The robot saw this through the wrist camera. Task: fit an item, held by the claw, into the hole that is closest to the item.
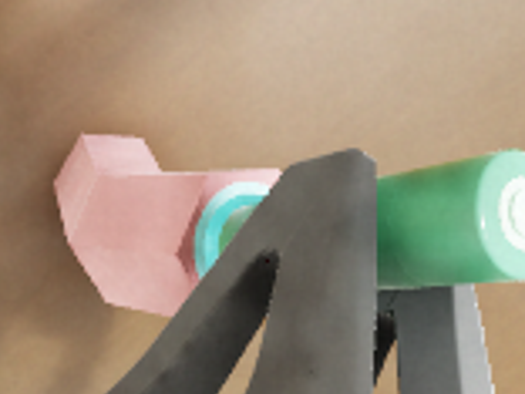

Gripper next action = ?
Tilt the item's tail end 7.6 deg down in the image, pivoting on its leading end. Shift the item 2.5 mm away from the camera. Then slide it straight in.
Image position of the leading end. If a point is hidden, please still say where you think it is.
[254, 251]
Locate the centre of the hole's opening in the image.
[248, 246]
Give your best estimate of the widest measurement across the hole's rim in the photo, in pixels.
106 px
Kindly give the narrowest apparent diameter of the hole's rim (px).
86 px
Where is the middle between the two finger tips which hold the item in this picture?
[375, 186]
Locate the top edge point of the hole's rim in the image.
[253, 193]
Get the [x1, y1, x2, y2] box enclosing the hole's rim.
[204, 193, 290, 299]
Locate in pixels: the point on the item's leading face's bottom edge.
[254, 298]
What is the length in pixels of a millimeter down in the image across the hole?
6.4
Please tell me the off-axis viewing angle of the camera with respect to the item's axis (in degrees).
35.6 deg
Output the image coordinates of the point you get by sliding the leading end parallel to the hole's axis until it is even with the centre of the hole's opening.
[235, 249]
